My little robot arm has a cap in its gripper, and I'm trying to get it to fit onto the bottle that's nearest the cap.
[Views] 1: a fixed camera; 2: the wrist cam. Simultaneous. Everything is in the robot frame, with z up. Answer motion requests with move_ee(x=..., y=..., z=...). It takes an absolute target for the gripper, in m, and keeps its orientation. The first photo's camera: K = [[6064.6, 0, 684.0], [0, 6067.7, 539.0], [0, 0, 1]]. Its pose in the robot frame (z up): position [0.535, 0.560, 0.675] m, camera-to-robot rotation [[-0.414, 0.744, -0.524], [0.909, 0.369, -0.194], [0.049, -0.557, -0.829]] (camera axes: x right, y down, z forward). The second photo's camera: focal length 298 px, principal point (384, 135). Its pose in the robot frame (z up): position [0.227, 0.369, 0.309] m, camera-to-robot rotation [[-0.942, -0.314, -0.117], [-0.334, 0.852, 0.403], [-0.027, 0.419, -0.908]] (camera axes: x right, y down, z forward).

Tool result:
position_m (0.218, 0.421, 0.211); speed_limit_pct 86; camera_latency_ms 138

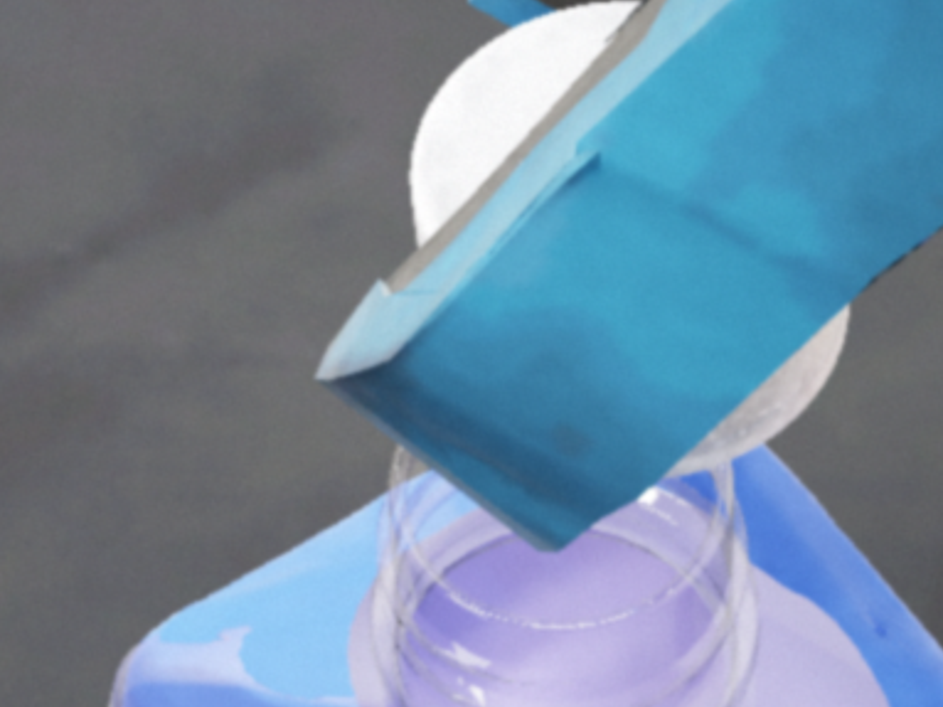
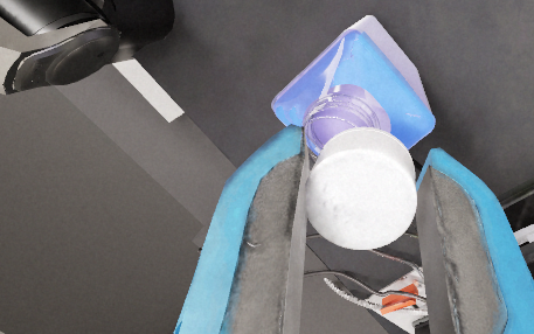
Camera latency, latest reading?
138 ms
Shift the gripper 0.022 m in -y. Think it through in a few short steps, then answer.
Now at (0.218, 0.421, 0.211)
Move by (0.000, -0.022, 0.000)
x: 0.218 + 0.000 = 0.218
y: 0.421 - 0.022 = 0.399
z: 0.211 + 0.000 = 0.211
Answer: move_ee(x=0.218, y=0.399, z=0.211)
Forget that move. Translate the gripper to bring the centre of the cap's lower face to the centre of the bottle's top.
move_ee(x=0.234, y=0.421, z=0.202)
